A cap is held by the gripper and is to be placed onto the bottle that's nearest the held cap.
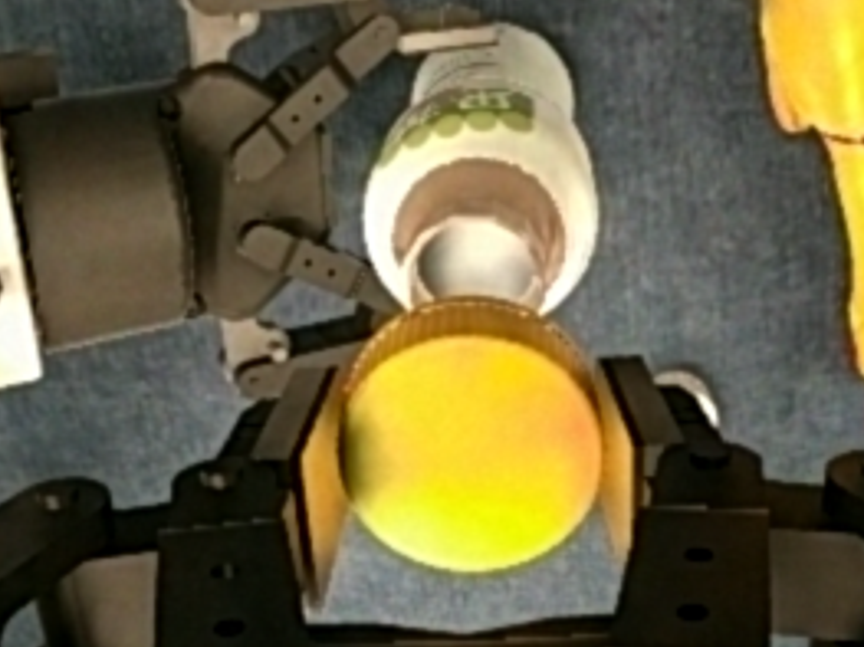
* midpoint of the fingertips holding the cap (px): (470, 435)
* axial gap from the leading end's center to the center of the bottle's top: 75.8 mm
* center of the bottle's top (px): (474, 284)
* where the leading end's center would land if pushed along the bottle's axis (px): (477, 248)
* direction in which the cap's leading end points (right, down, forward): [-0.06, -0.27, 0.96]
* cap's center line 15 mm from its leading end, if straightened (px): (469, 461)
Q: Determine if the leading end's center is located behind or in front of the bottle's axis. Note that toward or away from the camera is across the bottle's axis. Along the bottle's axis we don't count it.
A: in front
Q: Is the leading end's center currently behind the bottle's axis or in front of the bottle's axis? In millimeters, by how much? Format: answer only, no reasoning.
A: in front, 8.7 mm
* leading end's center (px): (471, 411)
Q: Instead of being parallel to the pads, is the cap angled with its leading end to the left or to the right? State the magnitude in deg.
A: right, 0.5°
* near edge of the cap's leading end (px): (475, 293)
